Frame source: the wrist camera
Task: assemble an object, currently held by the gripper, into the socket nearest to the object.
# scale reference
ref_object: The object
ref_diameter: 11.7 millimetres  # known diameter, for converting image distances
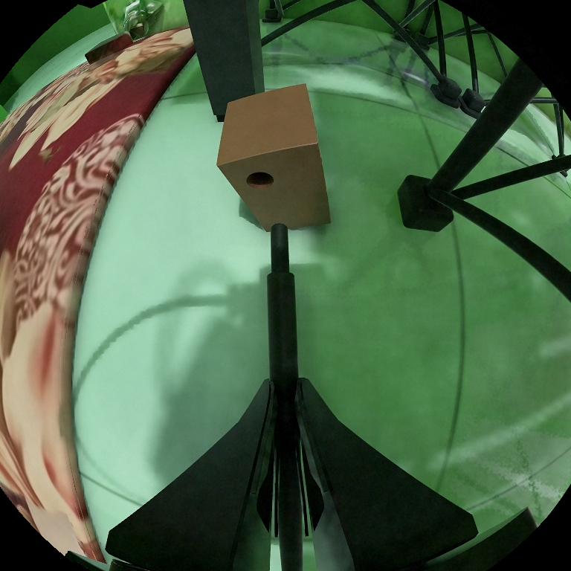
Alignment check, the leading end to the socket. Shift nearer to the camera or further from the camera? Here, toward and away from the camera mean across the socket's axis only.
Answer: nearer
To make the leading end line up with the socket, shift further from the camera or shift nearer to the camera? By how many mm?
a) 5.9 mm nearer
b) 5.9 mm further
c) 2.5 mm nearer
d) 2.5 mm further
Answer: a
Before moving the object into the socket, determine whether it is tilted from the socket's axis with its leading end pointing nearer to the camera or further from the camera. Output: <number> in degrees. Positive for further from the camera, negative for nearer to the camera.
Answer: -1
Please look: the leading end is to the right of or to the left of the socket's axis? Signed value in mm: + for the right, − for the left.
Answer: 8.4
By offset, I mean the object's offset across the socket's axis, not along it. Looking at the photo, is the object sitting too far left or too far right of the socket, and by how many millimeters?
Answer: Too far right, 8.4 mm
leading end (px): x=279, y=226
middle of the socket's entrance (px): x=259, y=180
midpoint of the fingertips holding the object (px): x=284, y=391
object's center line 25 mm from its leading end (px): x=280, y=280
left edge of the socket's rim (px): x=246, y=181
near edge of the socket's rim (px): x=259, y=171
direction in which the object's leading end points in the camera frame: [-0.04, -0.97, 0.22]
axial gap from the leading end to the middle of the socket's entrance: 22.0 mm
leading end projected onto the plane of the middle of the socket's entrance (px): x=277, y=187
